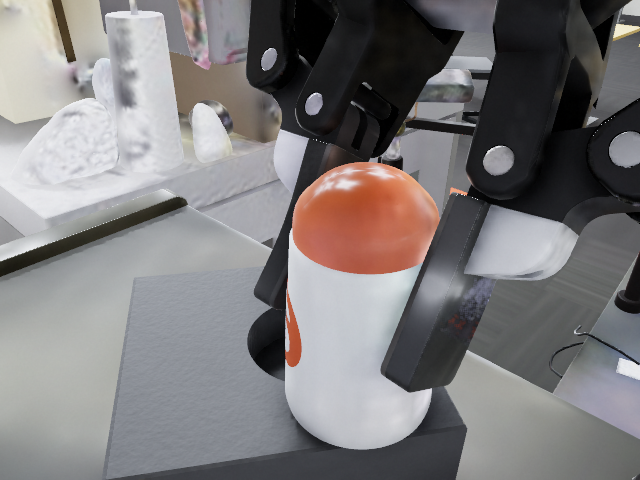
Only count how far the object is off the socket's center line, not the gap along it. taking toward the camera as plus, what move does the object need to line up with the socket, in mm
-19.7 mm
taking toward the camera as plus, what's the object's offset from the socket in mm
+19.7 mm
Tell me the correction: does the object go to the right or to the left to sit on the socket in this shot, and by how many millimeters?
To the left, 12.2 millimeters
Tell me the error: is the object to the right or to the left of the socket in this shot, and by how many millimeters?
To the right, 12.2 millimeters
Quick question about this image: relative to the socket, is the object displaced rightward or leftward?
It's displaced rightward.
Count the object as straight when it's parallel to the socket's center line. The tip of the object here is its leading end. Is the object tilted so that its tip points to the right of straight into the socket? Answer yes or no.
yes
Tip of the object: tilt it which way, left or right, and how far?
1.5° to the left
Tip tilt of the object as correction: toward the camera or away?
As correction, the tip should be tilted 1.9° toward the camera.
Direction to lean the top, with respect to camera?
Away from the camera.
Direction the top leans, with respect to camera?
Toward the camera.
